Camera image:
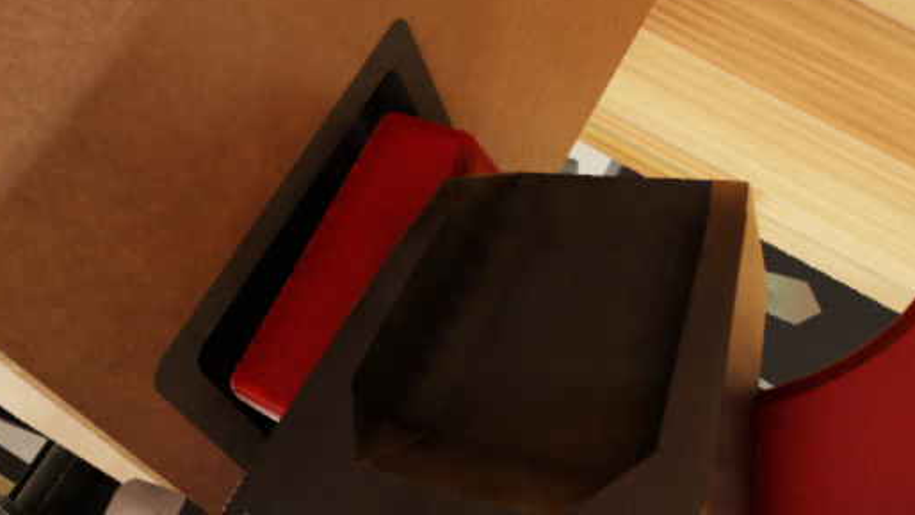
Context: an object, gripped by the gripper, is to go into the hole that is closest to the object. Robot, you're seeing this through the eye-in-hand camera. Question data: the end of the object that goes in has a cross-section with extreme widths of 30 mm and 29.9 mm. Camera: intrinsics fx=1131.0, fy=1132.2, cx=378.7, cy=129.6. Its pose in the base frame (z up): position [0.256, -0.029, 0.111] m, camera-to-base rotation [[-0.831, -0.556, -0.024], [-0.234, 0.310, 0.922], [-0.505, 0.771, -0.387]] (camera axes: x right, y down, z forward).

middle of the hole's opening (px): (358, 291)
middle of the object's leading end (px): (376, 303)
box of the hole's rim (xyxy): [191, 61, 477, 498]
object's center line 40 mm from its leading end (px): (758, 467)
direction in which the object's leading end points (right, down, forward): [-0.76, -0.23, 0.61]
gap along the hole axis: 2.7 mm
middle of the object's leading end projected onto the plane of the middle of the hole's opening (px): (355, 294)
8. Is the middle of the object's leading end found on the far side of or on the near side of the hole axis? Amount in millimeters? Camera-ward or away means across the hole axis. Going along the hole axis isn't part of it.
near side, 0.4 mm
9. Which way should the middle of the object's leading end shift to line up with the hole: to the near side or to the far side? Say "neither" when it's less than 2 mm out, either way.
neither
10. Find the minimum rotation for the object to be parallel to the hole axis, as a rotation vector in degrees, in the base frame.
[1, -2, -6]
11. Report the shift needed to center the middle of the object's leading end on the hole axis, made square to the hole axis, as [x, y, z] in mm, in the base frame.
[-0.2, 0.2, -0.5]
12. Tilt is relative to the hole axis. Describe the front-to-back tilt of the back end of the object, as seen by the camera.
Leaning toward the camera
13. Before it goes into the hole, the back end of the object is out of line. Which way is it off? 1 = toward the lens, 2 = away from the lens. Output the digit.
1
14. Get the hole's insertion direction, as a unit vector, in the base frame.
[0.80, 0.60, 0.00]
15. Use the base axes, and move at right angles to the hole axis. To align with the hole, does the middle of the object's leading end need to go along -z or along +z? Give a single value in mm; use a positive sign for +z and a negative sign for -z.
-0.5
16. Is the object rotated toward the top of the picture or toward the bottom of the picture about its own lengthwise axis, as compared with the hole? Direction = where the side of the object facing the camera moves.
down
